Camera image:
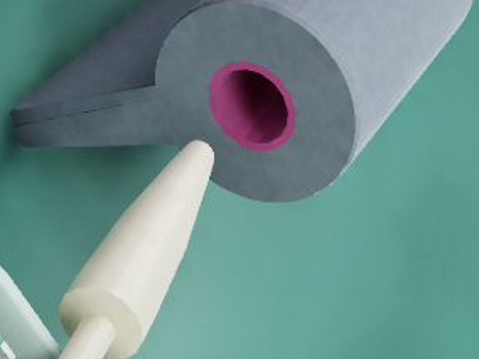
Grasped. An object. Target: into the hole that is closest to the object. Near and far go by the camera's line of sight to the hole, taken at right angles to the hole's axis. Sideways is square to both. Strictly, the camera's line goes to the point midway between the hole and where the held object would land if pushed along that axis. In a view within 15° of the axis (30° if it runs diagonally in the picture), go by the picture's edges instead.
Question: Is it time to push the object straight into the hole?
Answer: Not yet. Swing the object's back end 8° left and 6° to the far side, pivoting on its leading end. Then slide it straight in.
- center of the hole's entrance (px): (251, 106)
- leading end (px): (199, 154)
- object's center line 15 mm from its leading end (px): (143, 251)
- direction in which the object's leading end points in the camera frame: [0.32, -0.59, 0.74]
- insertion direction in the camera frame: [0.49, -0.55, 0.68]
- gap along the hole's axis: 9 mm
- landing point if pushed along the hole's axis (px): (247, 105)
